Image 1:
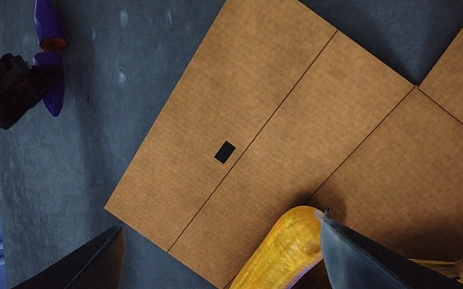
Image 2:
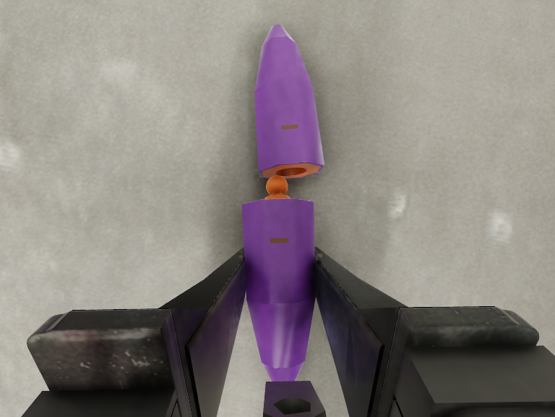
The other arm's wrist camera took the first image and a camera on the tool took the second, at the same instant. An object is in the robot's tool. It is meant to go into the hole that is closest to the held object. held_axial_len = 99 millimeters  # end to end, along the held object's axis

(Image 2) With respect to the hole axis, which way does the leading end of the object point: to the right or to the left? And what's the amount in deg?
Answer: 3° right

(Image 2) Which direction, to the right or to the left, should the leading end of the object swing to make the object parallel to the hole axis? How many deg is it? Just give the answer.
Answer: 3° left

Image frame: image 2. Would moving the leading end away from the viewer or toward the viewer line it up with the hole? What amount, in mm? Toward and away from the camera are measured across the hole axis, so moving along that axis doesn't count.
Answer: 8 mm away

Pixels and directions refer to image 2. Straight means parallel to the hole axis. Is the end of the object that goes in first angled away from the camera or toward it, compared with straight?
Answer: away
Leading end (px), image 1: (46, 48)
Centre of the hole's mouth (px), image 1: (53, 44)
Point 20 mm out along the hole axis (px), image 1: (57, 57)
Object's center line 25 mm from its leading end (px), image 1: (48, 65)
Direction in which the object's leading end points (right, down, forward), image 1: [-0.24, -0.94, 0.25]
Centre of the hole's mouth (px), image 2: (290, 171)
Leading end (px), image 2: (276, 176)
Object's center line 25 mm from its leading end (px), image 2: (278, 225)
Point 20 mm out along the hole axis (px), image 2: (294, 208)
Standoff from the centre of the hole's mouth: 3 mm
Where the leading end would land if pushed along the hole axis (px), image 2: (276, 169)
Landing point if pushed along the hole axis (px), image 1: (45, 46)
